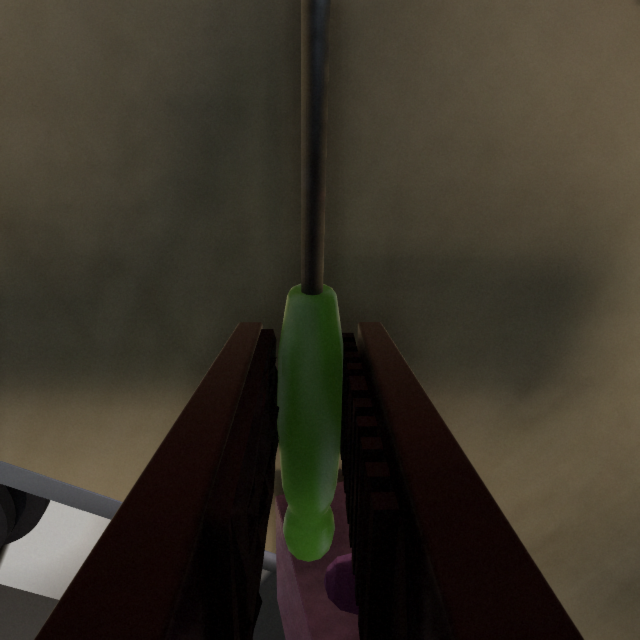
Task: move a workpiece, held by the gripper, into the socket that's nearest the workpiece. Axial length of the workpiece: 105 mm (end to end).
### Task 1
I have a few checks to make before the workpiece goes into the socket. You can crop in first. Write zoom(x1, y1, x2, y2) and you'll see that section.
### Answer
zoom(80, 310, 410, 640)
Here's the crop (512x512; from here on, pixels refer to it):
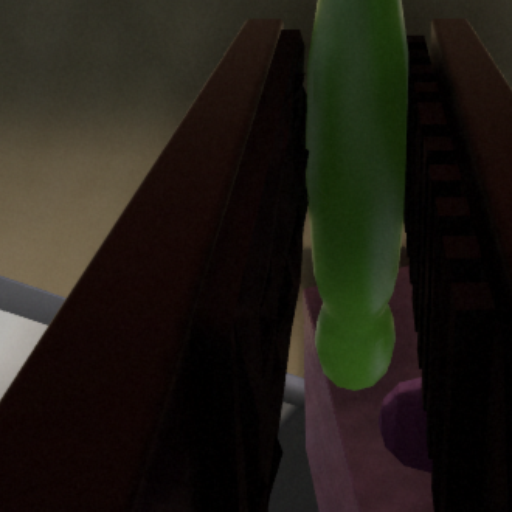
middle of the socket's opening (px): [425, 422]
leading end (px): [354, 360]
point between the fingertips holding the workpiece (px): [357, 115]
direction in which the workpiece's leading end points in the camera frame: [-0.02, 0.88, 0.48]
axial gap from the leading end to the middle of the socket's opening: 10.0 mm
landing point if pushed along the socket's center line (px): [353, 406]
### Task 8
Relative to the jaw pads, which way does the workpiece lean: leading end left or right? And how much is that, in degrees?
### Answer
left, 1°
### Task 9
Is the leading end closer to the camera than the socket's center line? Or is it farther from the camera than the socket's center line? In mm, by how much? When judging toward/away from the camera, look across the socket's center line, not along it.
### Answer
farther, 0.9 mm
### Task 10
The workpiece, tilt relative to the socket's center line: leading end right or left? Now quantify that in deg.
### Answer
right, 1°
